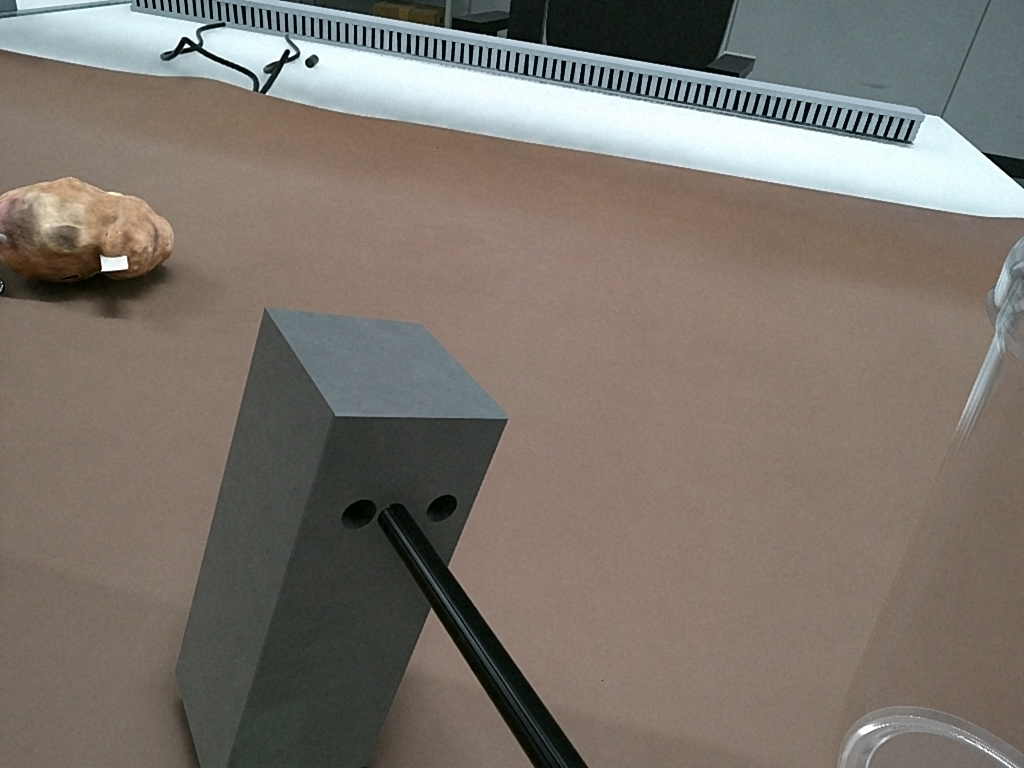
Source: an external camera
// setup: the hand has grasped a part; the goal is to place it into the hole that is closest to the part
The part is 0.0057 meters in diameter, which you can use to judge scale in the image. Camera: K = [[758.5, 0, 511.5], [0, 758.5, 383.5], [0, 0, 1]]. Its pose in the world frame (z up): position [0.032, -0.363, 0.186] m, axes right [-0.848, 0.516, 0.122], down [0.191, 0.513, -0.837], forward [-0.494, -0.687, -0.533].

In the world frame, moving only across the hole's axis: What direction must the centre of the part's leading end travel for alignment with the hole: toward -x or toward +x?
+x
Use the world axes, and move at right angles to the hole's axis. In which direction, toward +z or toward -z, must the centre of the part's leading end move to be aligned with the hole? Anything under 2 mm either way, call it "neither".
-z
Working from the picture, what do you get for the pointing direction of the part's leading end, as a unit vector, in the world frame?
[-0.01, -1.00, -0.05]
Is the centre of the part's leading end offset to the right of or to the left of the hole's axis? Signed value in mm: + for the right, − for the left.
5
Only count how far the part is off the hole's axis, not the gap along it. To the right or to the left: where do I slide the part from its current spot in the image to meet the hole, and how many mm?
To the left, 5 mm
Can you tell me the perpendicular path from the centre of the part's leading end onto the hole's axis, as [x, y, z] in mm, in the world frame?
[3.9, 0.0, -3.2]
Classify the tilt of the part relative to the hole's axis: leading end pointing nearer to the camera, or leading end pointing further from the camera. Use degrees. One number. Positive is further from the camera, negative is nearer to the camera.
3
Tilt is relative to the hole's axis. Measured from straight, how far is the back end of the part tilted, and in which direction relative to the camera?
3°, toward the camera
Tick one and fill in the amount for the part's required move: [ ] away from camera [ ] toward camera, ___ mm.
Away from camera, 1 mm
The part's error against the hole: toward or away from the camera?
Toward
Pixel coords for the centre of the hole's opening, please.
(359, 514)
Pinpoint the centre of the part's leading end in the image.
(392, 516)
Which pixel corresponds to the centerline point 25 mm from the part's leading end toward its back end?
(455, 609)
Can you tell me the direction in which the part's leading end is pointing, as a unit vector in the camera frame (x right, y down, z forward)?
[-0.51, -0.47, 0.72]
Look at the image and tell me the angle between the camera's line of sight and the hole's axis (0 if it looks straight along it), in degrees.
47
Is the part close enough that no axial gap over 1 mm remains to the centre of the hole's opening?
No
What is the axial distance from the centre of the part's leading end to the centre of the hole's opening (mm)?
6
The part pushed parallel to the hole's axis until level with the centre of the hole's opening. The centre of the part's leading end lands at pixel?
(379, 496)
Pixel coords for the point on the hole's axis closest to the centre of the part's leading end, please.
(371, 535)
